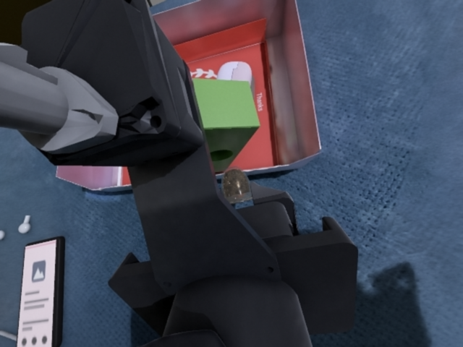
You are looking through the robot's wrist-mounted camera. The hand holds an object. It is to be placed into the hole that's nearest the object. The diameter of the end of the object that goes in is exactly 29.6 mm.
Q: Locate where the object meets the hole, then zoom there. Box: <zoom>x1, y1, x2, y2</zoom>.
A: <zoom>180, 120, 280, 220</zoom>
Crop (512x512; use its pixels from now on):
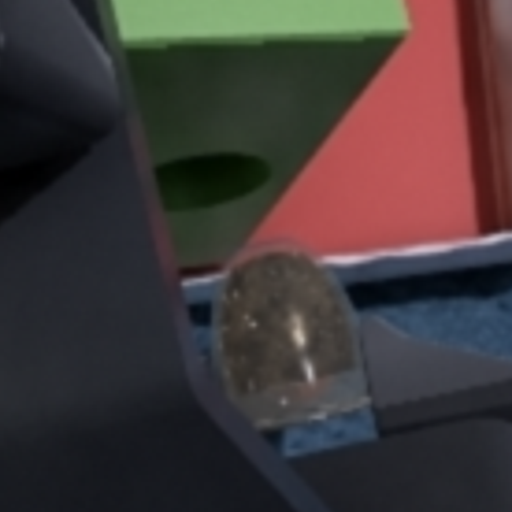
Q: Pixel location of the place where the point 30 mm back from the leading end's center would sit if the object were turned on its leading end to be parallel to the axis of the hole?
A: (294, 396)
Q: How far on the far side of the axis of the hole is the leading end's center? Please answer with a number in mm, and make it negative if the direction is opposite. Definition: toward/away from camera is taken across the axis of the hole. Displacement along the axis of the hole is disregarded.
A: -0.2
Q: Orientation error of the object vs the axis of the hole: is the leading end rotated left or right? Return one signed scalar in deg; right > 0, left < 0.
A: -2
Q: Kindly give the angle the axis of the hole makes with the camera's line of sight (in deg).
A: 70 degrees
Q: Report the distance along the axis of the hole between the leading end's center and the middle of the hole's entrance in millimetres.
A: 15.3 mm
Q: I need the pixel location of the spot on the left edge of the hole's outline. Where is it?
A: (122, 198)
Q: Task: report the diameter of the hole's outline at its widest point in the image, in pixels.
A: 153 px
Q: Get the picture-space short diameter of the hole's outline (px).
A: 53 px
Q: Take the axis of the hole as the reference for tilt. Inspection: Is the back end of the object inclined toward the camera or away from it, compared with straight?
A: The back end is inclined 6° away from the camera.
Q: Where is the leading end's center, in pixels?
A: (264, 245)
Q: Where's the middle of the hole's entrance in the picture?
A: (197, 184)
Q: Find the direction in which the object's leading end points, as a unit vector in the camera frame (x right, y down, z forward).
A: [-0.22, -0.97, 0.12]
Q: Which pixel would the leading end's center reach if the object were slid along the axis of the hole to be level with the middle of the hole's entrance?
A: (249, 174)
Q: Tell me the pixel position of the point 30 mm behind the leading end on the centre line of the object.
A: (298, 395)
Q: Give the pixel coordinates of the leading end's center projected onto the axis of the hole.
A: (211, 256)
